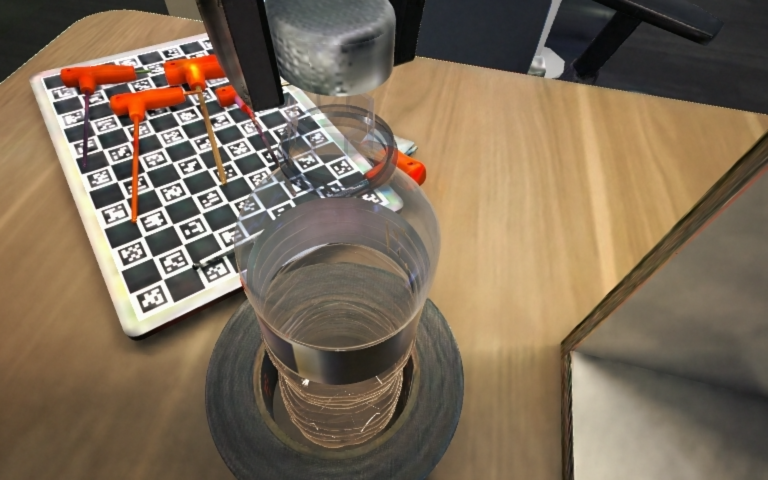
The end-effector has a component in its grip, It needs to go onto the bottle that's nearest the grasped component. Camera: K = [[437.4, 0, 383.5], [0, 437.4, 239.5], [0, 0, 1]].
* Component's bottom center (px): (333, 58)
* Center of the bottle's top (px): (330, 108)
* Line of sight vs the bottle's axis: 52.7°
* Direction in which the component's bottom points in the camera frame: [-0.09, 0.57, 0.81]
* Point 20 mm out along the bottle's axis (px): (327, 21)
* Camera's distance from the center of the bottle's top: 10.5 cm
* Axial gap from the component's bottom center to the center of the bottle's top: 10.2 mm
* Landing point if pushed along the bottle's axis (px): (334, 98)
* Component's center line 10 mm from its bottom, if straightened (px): (331, 11)

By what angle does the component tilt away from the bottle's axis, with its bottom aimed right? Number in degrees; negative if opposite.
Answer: -1.0

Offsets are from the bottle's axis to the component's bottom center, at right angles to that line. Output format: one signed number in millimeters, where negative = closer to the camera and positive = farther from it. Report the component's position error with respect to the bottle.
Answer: 3.5

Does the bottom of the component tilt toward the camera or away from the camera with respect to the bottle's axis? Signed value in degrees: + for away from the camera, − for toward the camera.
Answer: +1.0
